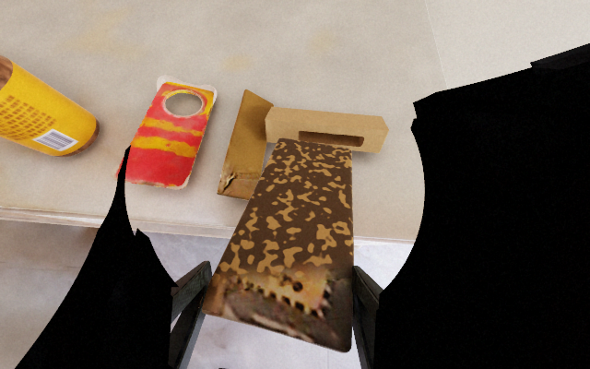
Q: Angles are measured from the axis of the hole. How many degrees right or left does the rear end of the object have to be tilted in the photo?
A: 6° right.

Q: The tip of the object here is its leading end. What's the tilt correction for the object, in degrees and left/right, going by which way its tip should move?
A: 6° left

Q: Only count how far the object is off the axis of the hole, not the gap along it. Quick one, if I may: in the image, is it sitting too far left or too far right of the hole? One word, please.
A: left

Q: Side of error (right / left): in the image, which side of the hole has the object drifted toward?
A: Left

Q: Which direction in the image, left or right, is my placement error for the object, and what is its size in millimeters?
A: Left, 16.9 mm

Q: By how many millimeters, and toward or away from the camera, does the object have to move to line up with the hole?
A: 8.0 mm away from the camera.

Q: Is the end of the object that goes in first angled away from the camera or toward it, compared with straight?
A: toward

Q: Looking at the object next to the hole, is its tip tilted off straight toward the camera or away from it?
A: Its tip is tilted off toward the camera.

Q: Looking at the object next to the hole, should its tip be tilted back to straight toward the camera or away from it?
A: Its tip should be tilted back away from the camera.
